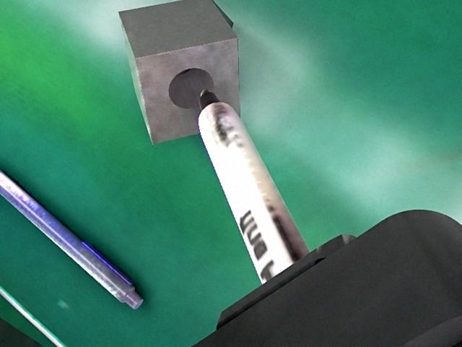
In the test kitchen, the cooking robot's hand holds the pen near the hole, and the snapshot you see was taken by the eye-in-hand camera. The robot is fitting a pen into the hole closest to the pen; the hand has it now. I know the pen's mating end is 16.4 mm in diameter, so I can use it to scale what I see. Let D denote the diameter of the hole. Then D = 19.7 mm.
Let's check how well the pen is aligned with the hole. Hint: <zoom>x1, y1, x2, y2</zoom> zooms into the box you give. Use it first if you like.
<zoom>130, 30, 270, 170</zoom>
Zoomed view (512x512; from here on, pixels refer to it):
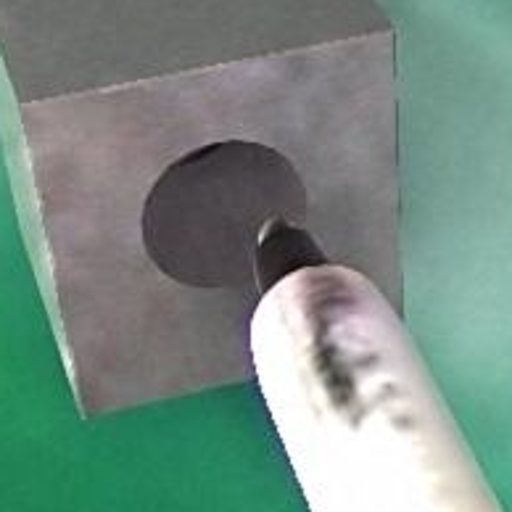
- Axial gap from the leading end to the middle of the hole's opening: 0.25 cm

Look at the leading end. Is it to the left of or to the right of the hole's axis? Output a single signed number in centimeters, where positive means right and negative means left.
0.43

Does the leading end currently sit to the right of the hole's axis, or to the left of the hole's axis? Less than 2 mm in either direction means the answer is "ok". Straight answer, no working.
Right
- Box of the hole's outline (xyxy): [140, 140, 307, 288]
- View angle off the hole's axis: 35.8 degrees

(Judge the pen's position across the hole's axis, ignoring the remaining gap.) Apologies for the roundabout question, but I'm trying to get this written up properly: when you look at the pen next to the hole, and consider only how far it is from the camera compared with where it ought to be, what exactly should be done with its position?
Move it closer to the camera

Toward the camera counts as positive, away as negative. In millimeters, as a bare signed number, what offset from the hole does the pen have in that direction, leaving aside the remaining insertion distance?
-2.3
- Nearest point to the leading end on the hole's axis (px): (231, 228)
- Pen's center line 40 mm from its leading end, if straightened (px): (384, 445)
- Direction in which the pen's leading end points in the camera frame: [-0.29, -0.66, 0.69]
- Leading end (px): (272, 226)
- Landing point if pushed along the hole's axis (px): (266, 214)

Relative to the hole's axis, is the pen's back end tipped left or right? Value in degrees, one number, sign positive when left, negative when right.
1.3
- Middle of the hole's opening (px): (225, 216)
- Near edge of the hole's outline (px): (191, 150)
